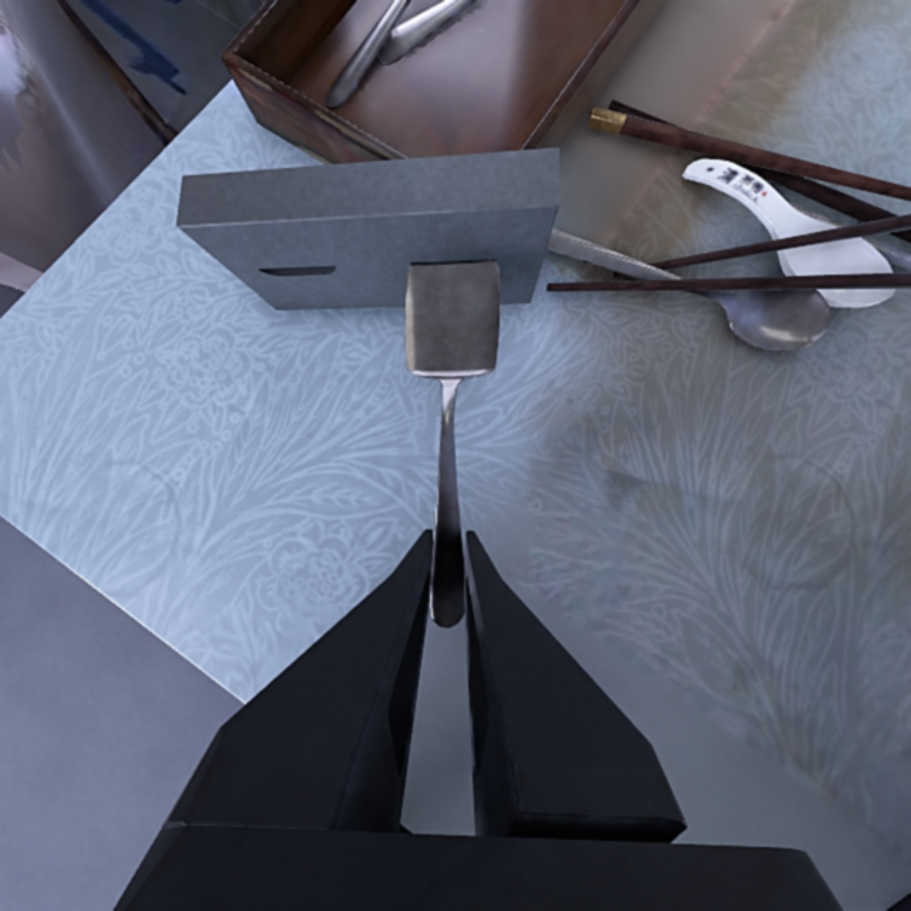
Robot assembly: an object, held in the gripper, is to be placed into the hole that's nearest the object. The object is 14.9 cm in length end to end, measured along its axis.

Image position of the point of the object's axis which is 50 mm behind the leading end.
(451, 378)
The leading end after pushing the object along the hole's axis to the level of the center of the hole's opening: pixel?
(453, 235)
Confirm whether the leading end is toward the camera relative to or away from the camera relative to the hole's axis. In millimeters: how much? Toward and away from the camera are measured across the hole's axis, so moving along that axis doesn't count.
Toward, 16 mm
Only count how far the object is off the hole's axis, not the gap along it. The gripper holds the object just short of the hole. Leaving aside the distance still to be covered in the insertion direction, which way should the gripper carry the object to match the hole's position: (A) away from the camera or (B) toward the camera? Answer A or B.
A
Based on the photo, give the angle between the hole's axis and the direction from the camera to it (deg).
50 degrees
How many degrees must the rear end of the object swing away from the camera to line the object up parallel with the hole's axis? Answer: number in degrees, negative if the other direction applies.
1
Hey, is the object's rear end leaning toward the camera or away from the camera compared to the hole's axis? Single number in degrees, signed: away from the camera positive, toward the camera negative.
-1
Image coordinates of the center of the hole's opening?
(452, 265)
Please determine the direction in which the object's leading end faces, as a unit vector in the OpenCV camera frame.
[0.01, -0.99, 0.10]
